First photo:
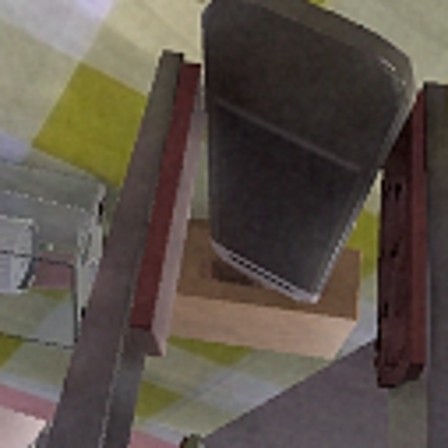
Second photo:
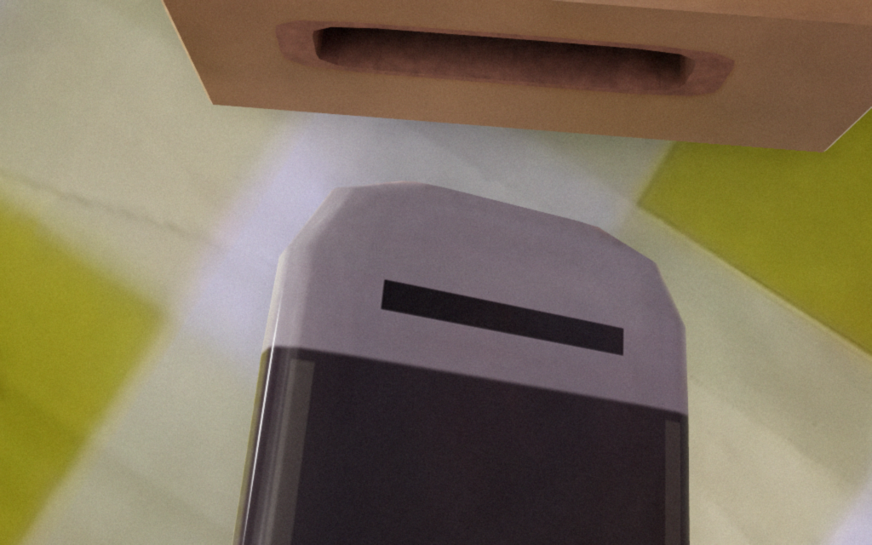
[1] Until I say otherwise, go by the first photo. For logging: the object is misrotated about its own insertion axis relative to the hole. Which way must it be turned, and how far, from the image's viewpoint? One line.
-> counterclockwise 21 degrees
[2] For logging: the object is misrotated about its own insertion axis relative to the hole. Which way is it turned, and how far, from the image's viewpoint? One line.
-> clockwise 21 degrees
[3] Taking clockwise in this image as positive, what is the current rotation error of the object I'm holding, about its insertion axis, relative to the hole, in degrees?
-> +21°
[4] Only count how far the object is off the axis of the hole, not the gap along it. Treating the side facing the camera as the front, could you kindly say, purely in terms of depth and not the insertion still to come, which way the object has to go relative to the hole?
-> Toward the back
